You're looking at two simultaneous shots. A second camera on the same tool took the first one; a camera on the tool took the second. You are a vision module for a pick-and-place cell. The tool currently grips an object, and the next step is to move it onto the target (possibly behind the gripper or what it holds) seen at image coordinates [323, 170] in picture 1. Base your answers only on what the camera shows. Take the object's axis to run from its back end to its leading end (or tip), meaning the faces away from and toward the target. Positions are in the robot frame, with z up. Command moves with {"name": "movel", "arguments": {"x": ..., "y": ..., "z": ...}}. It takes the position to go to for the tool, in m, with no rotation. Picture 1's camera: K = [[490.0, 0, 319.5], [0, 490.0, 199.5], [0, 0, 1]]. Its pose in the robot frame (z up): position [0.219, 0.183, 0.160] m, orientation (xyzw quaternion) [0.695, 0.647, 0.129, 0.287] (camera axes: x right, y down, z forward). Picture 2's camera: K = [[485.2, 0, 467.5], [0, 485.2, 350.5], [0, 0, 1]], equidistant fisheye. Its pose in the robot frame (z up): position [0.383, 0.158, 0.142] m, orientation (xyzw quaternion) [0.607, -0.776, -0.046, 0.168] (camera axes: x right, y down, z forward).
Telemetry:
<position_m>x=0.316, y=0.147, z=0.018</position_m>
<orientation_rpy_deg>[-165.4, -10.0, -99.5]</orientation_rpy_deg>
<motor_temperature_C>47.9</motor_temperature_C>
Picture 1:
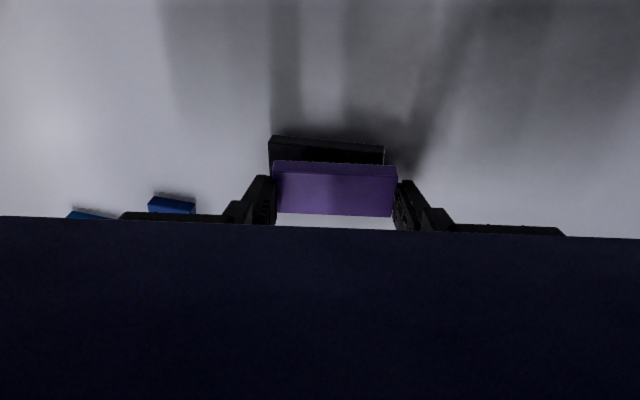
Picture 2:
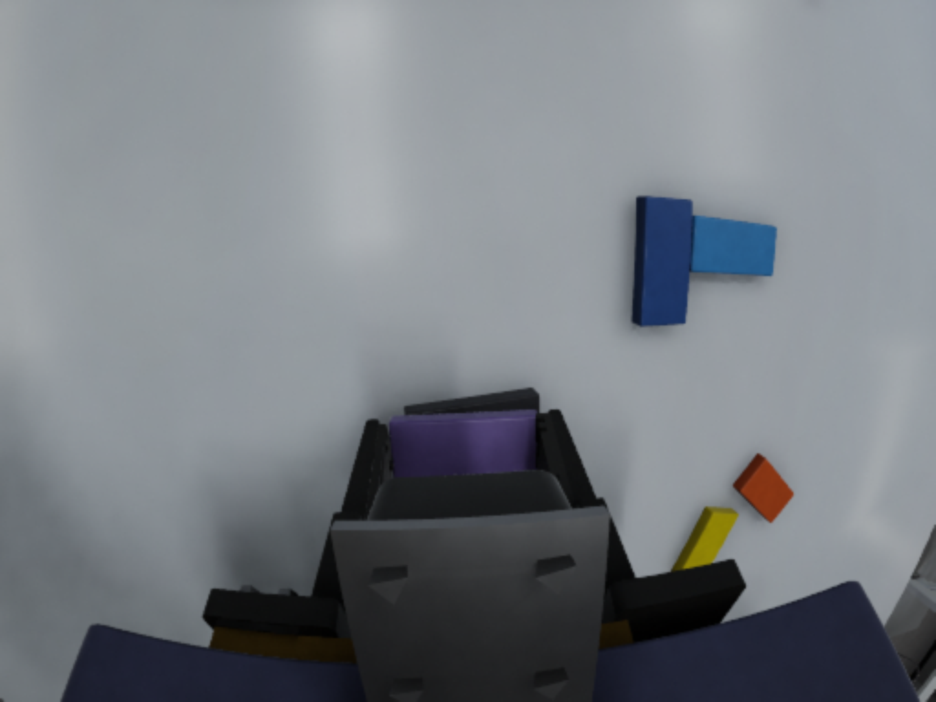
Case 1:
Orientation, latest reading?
[-165.4, -10.0, -99.5]

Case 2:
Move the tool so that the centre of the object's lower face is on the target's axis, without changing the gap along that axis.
{"name": "movel", "arguments": {"x": 0.315, "y": 0.142, "z": 0.018}}

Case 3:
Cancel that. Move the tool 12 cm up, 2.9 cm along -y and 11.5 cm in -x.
{"name": "movel", "arguments": {"x": 0.201, "y": 0.118, "z": 0.138}}
